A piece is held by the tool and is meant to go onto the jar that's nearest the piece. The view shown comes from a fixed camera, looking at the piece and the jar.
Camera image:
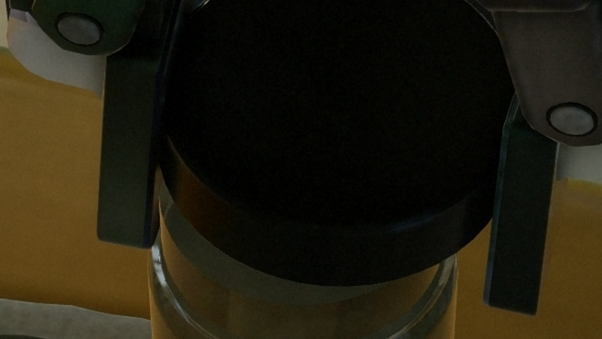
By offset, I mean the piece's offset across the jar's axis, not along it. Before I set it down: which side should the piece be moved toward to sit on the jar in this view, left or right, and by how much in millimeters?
Left, 4.0 millimeters
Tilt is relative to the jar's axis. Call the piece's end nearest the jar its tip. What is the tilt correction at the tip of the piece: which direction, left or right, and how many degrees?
Right, 2°
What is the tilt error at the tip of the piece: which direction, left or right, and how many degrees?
Left, 2°
